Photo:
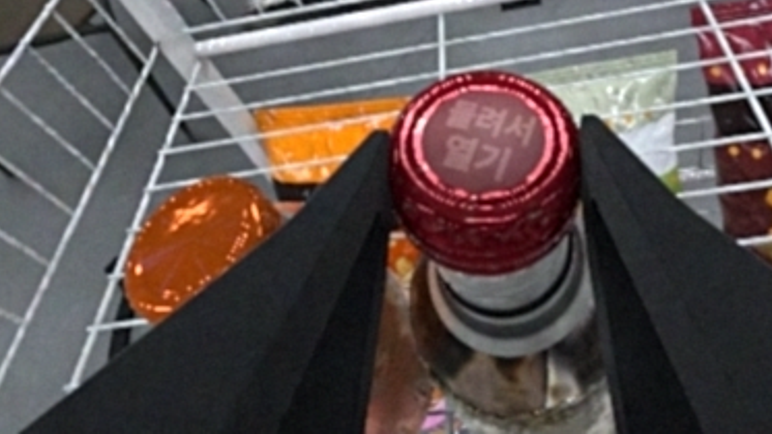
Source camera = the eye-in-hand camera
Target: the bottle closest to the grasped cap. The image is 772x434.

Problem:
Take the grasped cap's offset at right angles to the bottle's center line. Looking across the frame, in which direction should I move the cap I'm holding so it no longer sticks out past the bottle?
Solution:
To the left.

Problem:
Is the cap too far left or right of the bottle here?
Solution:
right

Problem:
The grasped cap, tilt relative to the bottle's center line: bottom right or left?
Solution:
Left

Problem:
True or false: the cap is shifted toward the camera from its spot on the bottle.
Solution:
True

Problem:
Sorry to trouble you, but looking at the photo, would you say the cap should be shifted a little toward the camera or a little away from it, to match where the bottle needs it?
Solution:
away

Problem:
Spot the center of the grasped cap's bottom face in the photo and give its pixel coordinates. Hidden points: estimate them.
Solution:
(486, 186)

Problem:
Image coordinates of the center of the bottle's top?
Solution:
(491, 212)

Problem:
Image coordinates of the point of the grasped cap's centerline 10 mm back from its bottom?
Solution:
(484, 156)

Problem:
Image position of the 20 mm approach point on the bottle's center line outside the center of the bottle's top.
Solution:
(475, 168)

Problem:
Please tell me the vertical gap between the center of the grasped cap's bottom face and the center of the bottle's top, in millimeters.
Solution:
21.5 mm

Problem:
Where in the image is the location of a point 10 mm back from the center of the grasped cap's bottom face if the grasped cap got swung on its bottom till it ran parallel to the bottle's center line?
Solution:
(476, 160)

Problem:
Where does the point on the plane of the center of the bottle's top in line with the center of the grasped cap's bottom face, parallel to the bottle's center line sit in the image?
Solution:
(503, 232)
